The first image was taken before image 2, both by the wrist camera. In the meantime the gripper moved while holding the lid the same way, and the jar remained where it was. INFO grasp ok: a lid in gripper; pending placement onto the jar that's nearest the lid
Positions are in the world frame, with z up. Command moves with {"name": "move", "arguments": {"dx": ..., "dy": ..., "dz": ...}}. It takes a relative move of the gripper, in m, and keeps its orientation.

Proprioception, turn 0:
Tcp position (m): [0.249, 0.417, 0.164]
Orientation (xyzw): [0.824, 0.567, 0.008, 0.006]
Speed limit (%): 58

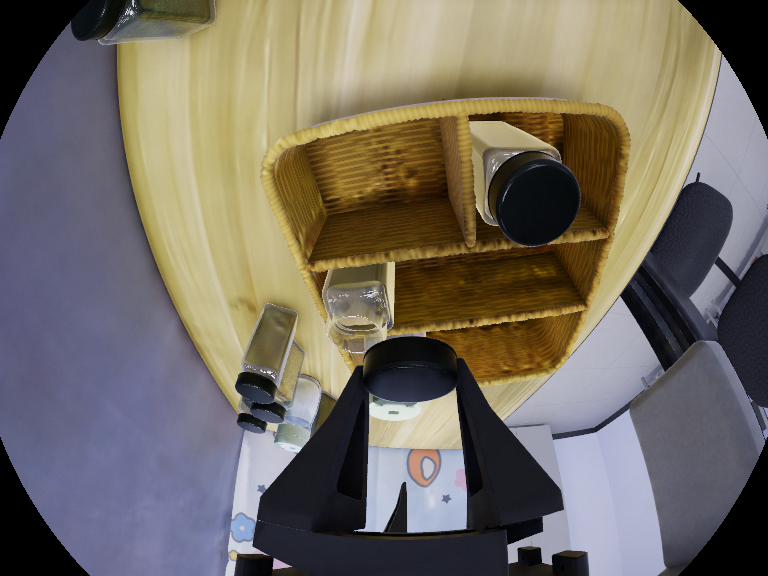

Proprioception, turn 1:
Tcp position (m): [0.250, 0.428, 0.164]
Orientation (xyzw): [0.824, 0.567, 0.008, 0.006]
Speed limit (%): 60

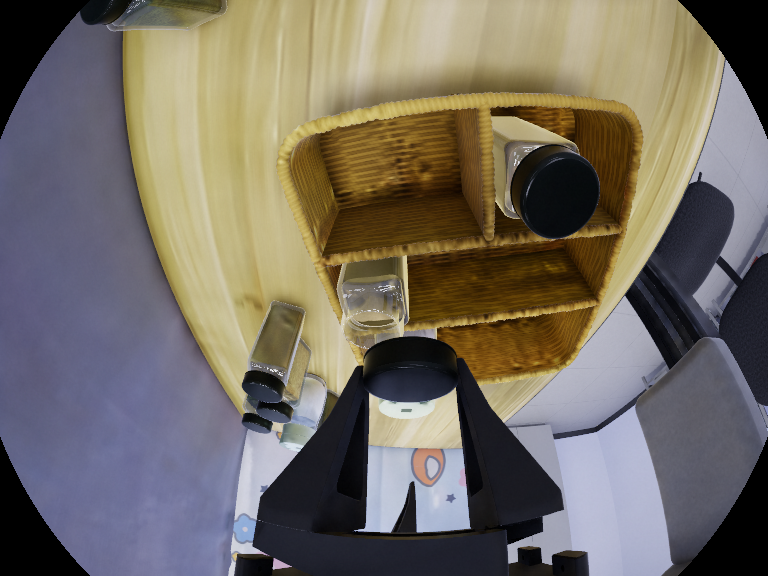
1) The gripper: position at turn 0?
[0.249, 0.417, 0.164]
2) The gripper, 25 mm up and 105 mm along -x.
{"name": "move", "arguments": {"dx": -0.105, "dy": 0.000, "dz": 0.025}}
